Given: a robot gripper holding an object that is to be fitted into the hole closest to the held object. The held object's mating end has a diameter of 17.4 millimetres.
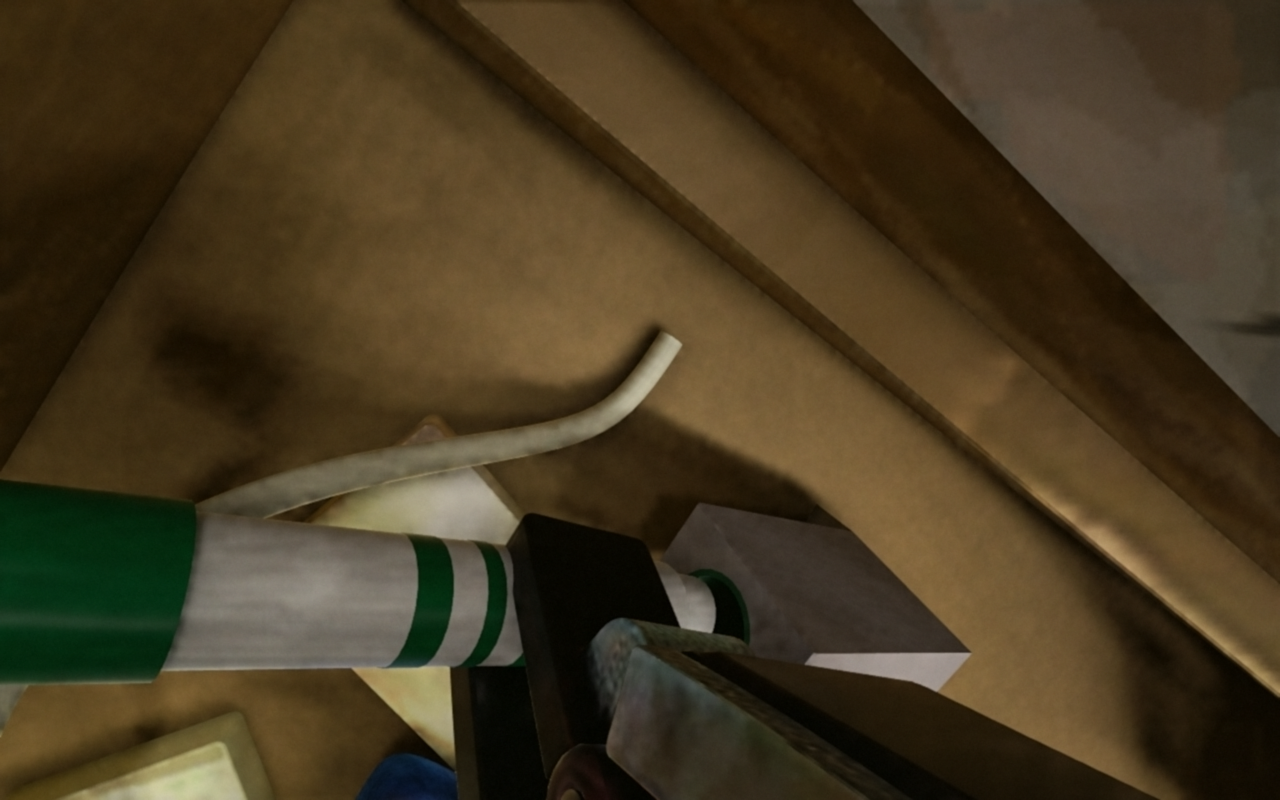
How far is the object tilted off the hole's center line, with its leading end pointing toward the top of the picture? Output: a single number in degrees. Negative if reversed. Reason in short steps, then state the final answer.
Leading end at [689, 612]
50 mm back along its center line: [436, 600]
If it were straight, that would be at [437, 600]
The difference has a component of 0.1 px toward the bottom of the picture
At about 7.51 px/mm, that's 0.1 / 7.51 = 0.0 mm
Its tail end leans asin(0.0 / 50) = 0° that way
Answer: 0
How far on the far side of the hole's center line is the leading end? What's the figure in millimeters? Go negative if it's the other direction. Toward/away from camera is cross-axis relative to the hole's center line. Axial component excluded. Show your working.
Leading end at [689, 612], hole at [704, 629]
Gap along the axis ≈ 2.4 mm
Pushed straight in, it lands at [698, 613]
Its miss has a component of 5.9 px further from the camera
Scale that way ≈ 3.96 px/mm
Offset = 5.9 / 3.96 = 1.5 mm
Answer: 1.5
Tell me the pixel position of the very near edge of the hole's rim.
[744, 631]
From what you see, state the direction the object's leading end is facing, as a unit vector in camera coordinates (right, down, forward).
[0.75, 0.22, 0.63]
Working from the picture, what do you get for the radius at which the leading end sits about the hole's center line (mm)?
3.2
